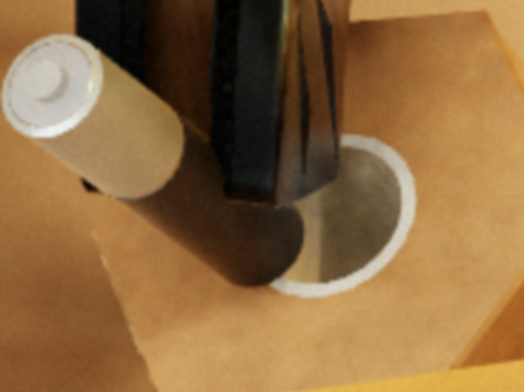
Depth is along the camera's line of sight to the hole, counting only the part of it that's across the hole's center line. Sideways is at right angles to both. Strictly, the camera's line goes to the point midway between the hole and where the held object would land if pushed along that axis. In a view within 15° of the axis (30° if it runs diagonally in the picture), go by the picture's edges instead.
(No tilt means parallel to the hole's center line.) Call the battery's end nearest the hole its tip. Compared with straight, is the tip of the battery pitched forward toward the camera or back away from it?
The tip is pitched back away from the camera.
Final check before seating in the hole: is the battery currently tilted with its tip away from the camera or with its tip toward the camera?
It is tilted with its tip 6° away from the camera.
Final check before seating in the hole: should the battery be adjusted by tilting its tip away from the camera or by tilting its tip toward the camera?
It should be adjusted by tilting its tip 6° toward the camera.
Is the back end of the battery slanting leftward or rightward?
It slants leftward.
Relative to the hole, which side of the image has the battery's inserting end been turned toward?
Right
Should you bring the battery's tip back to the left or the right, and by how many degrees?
The left, 7°
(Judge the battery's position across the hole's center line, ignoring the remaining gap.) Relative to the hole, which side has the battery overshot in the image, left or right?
Left
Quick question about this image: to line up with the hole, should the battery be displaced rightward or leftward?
It should be displaced rightward.
